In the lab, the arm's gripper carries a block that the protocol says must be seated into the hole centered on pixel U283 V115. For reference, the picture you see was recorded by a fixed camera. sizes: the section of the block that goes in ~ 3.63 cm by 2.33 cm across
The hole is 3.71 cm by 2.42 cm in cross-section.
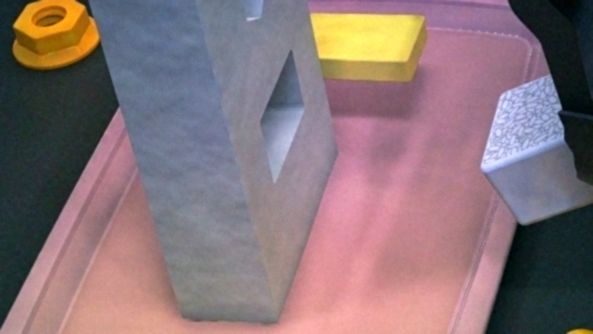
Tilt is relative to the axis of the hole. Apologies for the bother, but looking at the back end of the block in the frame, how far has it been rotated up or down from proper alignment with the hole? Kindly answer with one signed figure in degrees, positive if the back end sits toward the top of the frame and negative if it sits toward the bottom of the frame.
+20°

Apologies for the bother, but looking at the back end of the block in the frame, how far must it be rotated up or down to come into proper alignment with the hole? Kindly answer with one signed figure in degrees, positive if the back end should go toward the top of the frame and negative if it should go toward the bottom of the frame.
-20°

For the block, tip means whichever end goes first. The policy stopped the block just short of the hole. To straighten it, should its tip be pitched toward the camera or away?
Its tip should be pitched toward the camera.

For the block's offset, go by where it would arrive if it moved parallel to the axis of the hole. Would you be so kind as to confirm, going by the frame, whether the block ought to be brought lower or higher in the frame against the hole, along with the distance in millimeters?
Higher, 11.8 mm

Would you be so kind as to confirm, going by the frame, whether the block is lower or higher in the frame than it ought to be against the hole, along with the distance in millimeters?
Lower, 11.8 mm

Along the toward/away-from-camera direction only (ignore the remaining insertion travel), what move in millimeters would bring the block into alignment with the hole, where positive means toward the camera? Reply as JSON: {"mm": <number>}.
{"mm": -14.7}
